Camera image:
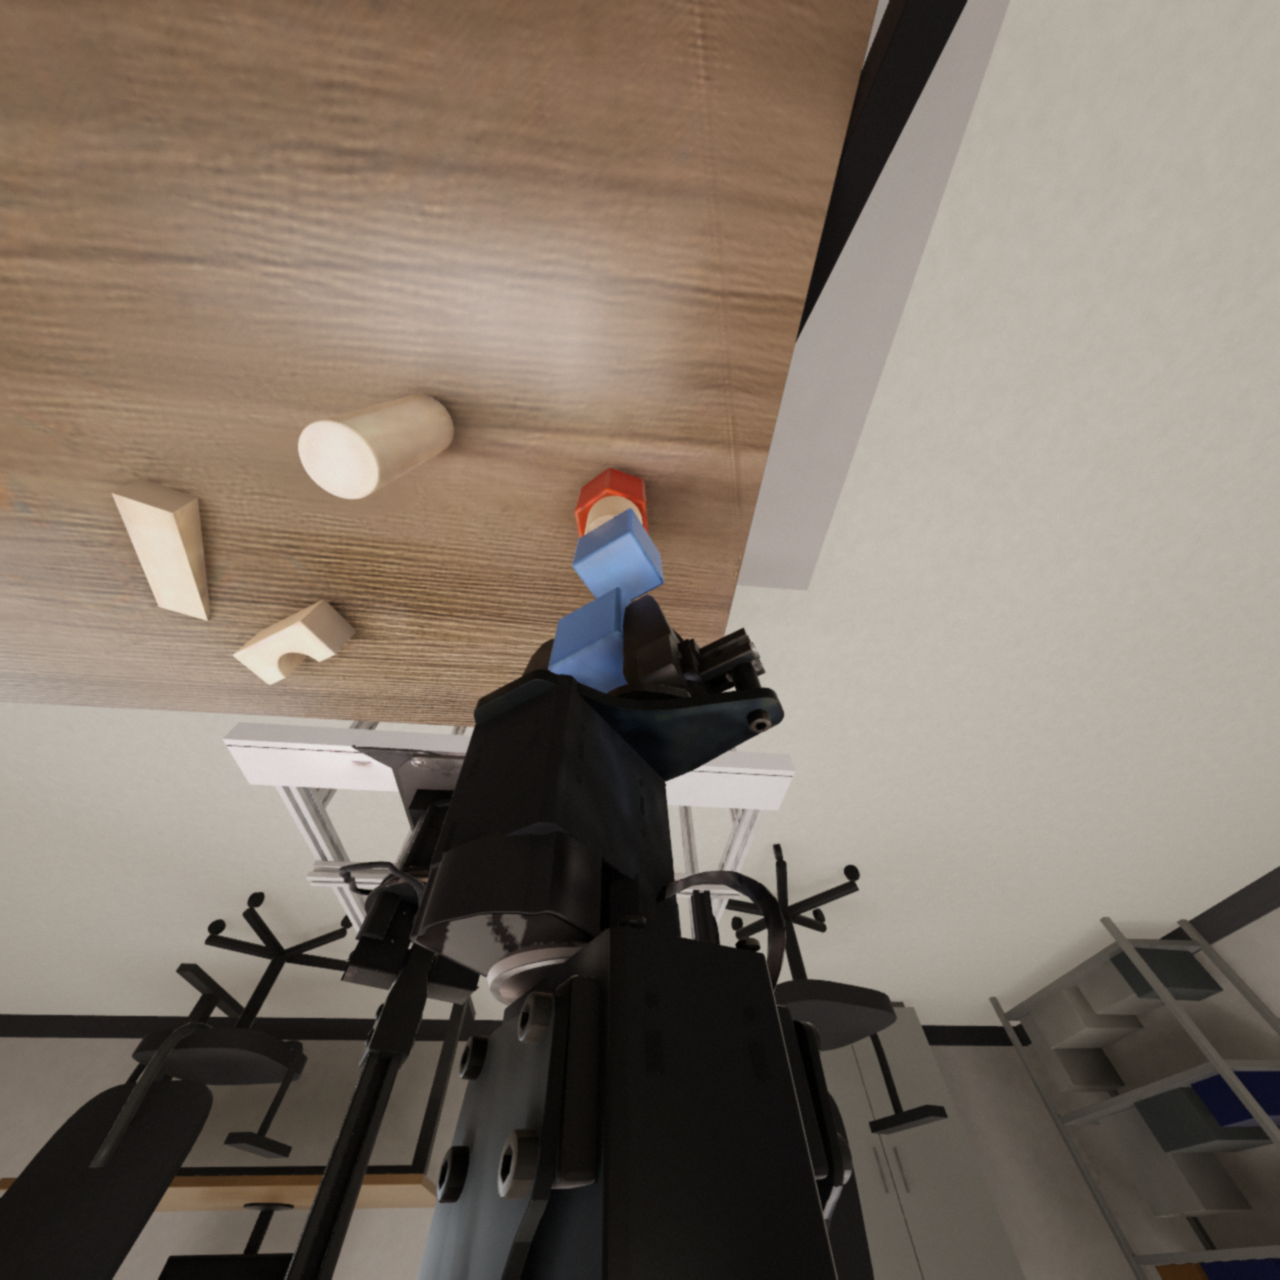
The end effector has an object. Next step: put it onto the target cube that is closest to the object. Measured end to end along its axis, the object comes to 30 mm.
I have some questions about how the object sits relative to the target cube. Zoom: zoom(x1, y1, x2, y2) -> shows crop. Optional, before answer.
zoom(520, 520, 740, 740)
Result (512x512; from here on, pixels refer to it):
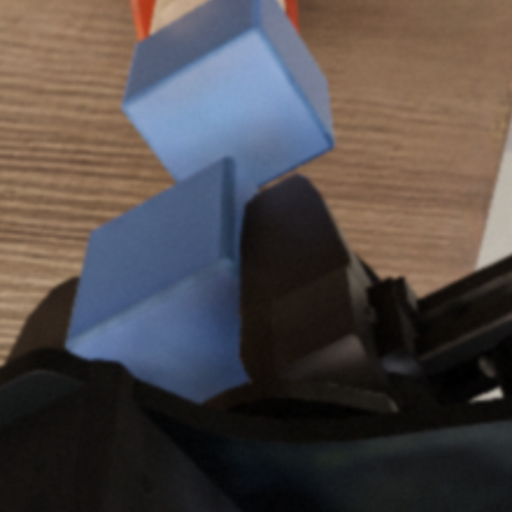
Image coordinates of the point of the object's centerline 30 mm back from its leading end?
(200, 369)
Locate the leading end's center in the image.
(206, 253)
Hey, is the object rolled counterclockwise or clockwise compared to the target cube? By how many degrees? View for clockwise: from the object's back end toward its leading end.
counterclockwise, 1.1°
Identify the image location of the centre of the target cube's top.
(229, 127)
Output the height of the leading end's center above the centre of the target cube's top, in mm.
22.8 mm
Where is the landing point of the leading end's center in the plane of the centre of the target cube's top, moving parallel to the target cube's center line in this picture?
(211, 186)
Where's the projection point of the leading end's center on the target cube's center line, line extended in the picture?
(226, 191)
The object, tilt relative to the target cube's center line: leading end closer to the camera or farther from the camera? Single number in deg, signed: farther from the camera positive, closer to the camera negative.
-1.3
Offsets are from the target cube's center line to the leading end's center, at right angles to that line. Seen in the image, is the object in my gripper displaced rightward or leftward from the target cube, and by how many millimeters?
Leftward, 2.7 mm
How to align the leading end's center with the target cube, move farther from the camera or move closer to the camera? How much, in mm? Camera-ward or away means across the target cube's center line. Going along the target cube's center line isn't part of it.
closer, 12.4 mm
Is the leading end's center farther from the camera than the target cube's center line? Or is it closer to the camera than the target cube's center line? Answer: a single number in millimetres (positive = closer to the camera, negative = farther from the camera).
-12.4
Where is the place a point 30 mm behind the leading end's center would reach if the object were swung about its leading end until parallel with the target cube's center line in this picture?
(198, 365)
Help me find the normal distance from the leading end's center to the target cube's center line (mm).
12.7 mm
